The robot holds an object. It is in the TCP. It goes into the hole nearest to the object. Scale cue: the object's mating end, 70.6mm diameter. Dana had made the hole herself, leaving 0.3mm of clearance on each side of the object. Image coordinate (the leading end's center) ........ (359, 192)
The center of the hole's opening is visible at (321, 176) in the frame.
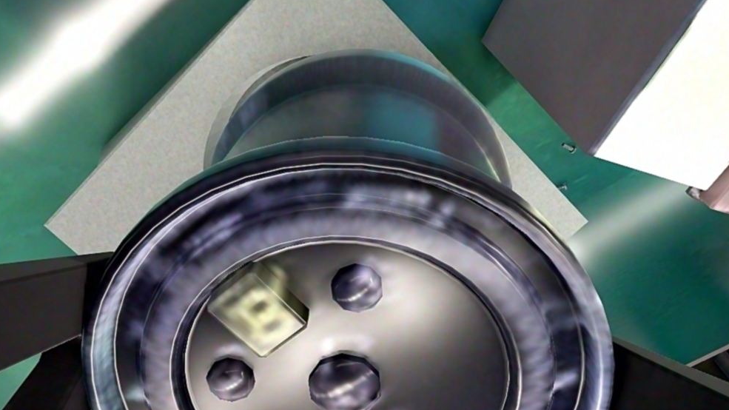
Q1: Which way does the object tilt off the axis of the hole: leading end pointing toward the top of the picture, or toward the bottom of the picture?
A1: up
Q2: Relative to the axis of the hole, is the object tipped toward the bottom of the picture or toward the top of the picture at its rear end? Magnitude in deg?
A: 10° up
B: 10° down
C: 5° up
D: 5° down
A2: B
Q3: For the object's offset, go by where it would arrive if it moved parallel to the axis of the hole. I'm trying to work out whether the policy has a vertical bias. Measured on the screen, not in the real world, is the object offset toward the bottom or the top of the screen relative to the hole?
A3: Top
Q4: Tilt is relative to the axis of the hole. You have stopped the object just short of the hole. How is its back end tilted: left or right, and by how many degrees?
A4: Left, 2°
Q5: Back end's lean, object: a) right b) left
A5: b
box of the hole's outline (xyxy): [203, 54, 439, 286]
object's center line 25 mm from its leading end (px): (355, 239)
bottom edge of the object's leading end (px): (359, 312)
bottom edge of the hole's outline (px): (322, 286)
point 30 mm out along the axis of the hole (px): (314, 200)
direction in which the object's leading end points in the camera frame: [0.04, -0.40, 0.91]
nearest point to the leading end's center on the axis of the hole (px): (313, 203)
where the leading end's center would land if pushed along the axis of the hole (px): (358, 167)
